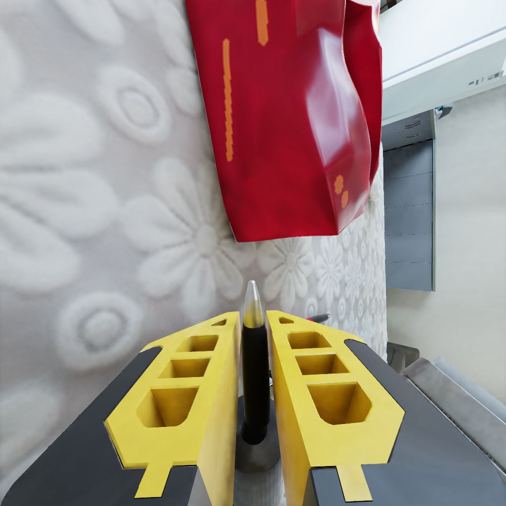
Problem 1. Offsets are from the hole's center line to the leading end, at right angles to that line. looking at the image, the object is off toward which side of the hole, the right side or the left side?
the right side
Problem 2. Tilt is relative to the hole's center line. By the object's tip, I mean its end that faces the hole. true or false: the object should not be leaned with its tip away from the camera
false
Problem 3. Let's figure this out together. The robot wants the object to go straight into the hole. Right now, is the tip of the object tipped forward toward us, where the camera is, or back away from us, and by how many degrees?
Forward toward us, 16 degrees.
